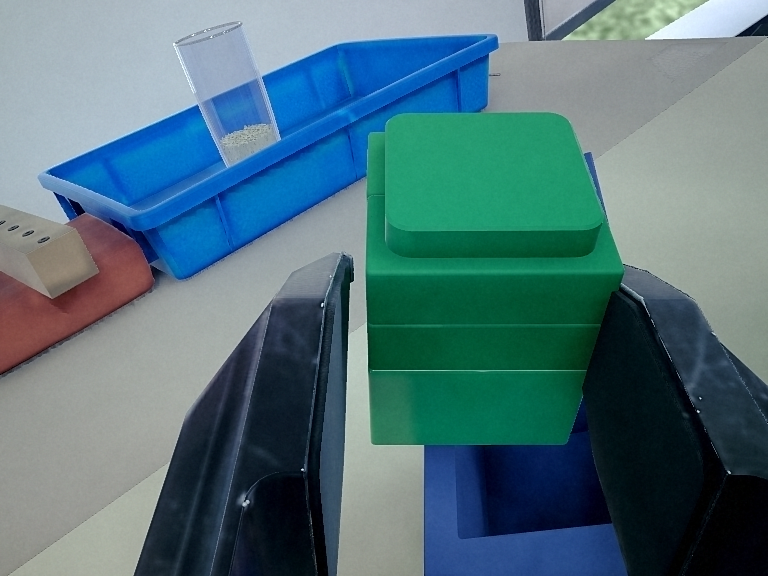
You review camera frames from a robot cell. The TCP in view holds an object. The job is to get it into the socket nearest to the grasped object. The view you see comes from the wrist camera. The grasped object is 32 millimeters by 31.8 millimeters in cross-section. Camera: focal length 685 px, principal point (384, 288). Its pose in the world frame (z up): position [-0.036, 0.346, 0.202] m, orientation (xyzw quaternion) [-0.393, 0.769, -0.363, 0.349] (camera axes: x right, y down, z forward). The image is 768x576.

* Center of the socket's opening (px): (531, 452)
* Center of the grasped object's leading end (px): (461, 367)
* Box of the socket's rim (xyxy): [453, 372, 628, 539]
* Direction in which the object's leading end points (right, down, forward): [0.00, 0.71, 0.71]
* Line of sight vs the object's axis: 38.7°
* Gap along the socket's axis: 34.8 mm

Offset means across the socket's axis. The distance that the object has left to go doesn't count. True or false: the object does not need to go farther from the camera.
True

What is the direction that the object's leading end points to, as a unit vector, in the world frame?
[0.33, 0.10, -0.94]

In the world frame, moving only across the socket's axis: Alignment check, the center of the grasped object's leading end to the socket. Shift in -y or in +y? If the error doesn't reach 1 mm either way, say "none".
-y

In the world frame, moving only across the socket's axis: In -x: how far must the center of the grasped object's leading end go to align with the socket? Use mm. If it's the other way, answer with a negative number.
3.1

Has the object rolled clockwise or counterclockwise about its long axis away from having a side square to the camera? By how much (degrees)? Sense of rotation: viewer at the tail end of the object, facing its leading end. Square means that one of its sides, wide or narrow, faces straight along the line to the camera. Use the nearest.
Counterclockwise, 9.9°

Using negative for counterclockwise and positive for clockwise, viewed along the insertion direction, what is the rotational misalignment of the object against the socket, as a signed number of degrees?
-3.1°

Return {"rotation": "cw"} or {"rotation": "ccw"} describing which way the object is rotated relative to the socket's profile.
{"rotation": "ccw"}

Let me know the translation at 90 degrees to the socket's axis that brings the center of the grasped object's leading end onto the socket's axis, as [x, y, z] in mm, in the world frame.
[-3.1, -3.3, 0.3]

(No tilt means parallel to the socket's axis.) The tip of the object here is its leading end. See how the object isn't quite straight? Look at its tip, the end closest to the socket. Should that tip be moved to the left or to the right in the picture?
Right

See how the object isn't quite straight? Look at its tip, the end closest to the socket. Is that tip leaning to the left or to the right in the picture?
Left
